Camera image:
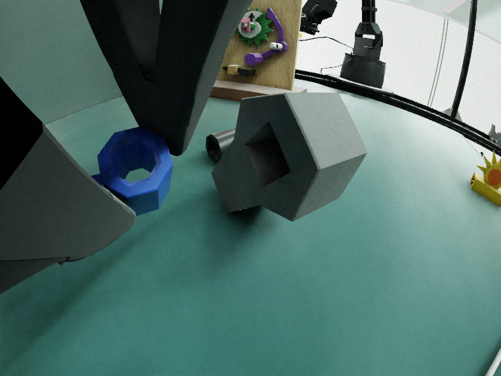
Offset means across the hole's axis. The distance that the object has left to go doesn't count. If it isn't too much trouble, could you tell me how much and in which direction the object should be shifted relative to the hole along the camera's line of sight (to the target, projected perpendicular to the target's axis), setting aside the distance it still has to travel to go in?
2.6 mm away from the camera

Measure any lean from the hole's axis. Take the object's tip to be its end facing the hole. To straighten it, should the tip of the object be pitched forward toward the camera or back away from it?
The tip should be pitched back away from the camera.

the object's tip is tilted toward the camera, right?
yes

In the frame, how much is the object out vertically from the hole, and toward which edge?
4.7 mm, toward the top edge

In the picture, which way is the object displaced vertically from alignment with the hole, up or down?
Up

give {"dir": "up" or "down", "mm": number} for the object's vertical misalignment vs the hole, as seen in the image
{"dir": "up", "mm": 4.7}
